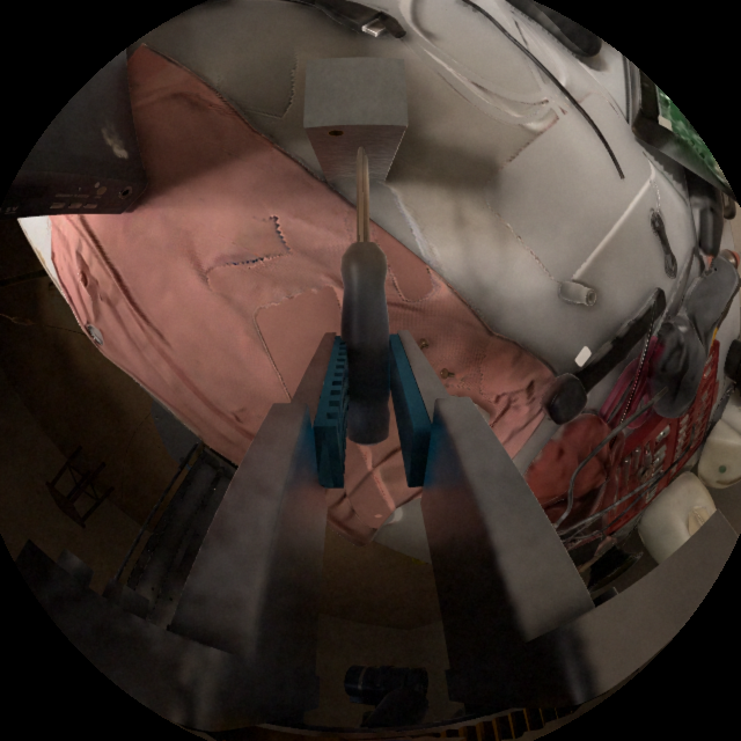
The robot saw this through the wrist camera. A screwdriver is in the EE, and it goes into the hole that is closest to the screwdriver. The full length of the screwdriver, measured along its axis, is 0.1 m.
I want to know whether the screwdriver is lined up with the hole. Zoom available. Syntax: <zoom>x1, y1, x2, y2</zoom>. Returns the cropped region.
<zoom>300, 110, 420, 230</zoom>
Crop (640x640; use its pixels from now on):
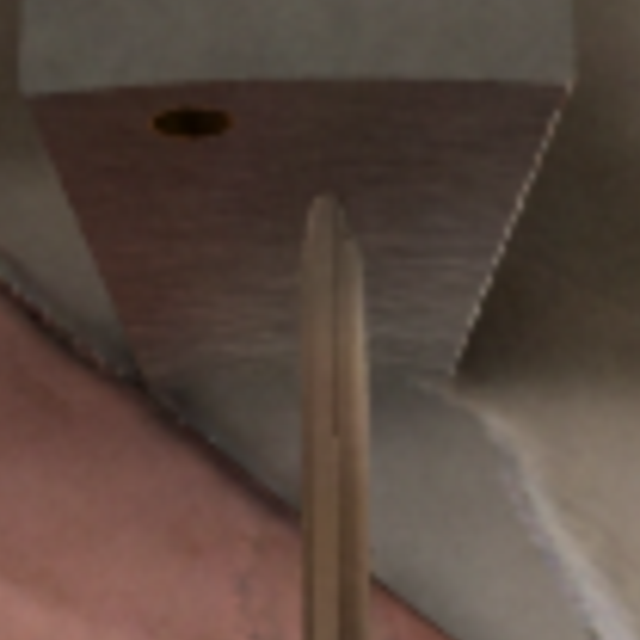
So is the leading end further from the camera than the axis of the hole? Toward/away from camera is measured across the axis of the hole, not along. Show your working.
Leading end at (328, 195), hole at (191, 123)
Gap along the axis ≈ 2.2 mm
Pushed straight in, it lands at (328, 166)
Its miss has a component of 46.8 px further from the camera
Scale that way ≈ 6.12 px/mm
Offset = 46.8 / 6.12 = 7.6 mm
Answer: Yes
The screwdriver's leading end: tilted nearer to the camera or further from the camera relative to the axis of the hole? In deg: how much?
11° further
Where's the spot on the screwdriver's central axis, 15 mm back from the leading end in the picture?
(333, 392)
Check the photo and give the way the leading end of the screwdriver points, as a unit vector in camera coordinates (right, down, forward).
[-0.03, -0.97, -0.22]
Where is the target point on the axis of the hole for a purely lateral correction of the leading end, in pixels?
(191, 154)
